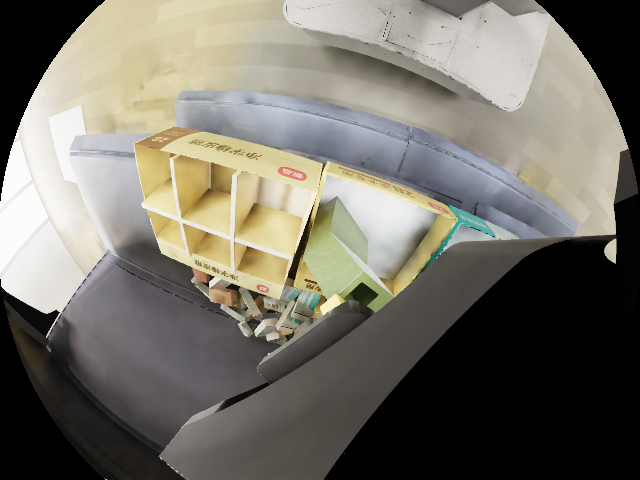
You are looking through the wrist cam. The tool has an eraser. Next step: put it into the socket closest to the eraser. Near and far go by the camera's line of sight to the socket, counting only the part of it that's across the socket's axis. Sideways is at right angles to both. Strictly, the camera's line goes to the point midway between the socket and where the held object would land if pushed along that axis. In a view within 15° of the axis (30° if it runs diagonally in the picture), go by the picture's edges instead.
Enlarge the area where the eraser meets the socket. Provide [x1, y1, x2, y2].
[270, 220, 410, 360]
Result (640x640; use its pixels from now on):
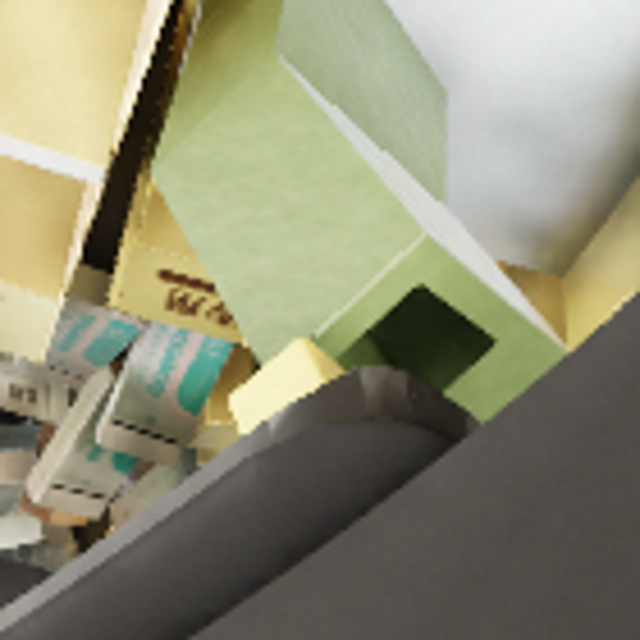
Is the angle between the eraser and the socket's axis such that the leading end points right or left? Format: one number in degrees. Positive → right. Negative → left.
2
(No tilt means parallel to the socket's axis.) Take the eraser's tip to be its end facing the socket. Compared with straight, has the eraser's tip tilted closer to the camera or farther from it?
Farther from the camera.
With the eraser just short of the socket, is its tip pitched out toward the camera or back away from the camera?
Back away from the camera
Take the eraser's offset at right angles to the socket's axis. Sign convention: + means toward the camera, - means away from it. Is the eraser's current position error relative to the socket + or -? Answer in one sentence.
The error is +.
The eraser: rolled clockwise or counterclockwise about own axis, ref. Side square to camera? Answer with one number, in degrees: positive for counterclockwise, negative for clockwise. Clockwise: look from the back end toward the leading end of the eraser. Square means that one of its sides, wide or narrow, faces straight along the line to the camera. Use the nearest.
18
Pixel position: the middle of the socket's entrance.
(421, 352)
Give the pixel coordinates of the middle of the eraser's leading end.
(318, 408)
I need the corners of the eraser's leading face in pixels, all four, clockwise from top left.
(223, 396), (300, 330), (404, 418), (333, 476)
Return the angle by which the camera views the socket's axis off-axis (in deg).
60°
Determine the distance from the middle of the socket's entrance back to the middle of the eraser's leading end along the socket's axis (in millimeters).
3.2 mm
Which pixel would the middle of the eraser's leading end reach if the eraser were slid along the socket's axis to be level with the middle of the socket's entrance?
(308, 392)
